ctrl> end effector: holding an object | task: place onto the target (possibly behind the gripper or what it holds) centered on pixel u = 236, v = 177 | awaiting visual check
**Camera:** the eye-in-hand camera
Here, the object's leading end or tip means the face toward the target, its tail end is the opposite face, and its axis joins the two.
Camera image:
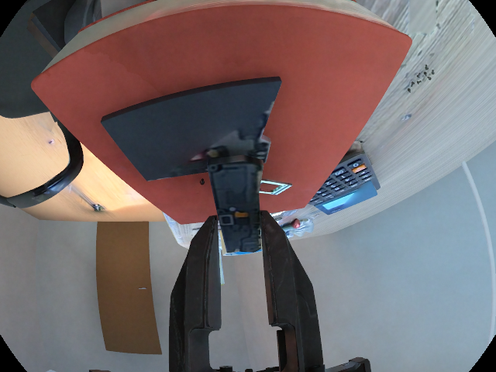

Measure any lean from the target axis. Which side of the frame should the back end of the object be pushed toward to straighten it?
Right
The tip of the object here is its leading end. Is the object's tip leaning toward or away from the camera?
It's leaning away from the camera.
